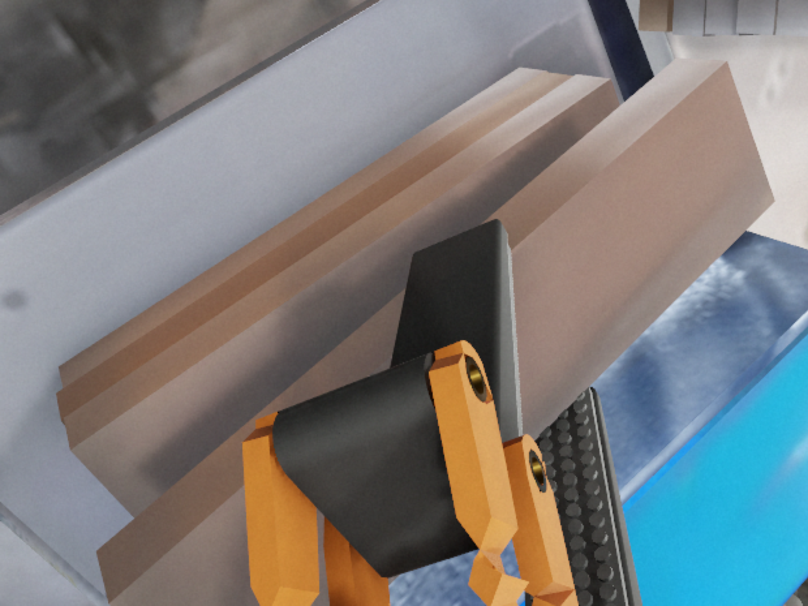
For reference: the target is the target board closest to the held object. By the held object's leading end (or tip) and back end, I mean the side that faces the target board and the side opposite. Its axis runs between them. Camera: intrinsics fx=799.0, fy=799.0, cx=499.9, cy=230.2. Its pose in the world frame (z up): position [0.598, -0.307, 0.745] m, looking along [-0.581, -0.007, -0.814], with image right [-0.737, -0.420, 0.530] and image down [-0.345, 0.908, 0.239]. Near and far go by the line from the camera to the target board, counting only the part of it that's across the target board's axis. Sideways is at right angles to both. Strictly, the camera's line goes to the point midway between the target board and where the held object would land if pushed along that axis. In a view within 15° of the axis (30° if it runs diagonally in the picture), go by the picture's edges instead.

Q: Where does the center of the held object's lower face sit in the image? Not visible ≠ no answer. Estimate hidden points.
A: [473, 335]

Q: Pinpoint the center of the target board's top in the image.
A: [412, 302]

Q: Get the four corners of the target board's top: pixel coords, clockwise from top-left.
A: [67, 450], [611, 76], [653, 199], [179, 567]

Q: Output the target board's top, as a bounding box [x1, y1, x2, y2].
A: [67, 76, 653, 567]

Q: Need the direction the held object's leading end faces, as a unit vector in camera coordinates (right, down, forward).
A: [-0.54, -0.22, 0.81]

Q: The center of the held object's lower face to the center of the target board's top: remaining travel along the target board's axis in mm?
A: 35 mm

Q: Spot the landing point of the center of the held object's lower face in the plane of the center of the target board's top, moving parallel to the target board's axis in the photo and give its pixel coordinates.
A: [410, 291]

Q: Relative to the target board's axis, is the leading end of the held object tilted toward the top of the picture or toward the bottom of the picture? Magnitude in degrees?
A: down, 1 degree

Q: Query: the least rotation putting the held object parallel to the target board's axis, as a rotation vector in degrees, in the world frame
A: [-1, 0, 0]

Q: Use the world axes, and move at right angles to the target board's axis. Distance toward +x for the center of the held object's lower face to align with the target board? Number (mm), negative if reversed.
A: -2

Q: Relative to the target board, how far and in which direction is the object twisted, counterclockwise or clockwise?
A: It's twisted 4° counterclockwise.

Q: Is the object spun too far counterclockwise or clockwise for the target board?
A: Counterclockwise

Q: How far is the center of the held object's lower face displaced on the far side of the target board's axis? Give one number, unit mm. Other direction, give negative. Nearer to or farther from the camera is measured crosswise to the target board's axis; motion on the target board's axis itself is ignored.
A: -3

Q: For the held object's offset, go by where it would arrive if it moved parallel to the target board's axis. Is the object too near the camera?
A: Yes

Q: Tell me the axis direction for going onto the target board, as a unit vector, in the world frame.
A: [0.00, 0.00, -1.00]

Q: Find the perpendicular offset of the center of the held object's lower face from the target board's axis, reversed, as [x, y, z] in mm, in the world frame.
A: [-2.2, 2.6, 0.0]
